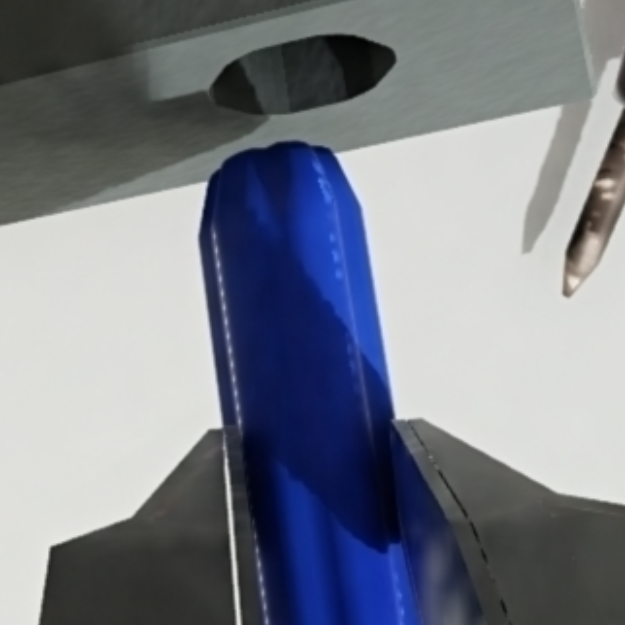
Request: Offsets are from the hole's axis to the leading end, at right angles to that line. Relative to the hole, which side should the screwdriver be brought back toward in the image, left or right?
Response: Right
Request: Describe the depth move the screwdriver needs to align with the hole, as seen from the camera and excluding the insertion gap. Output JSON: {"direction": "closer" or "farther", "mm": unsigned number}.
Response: {"direction": "closer", "mm": 3}
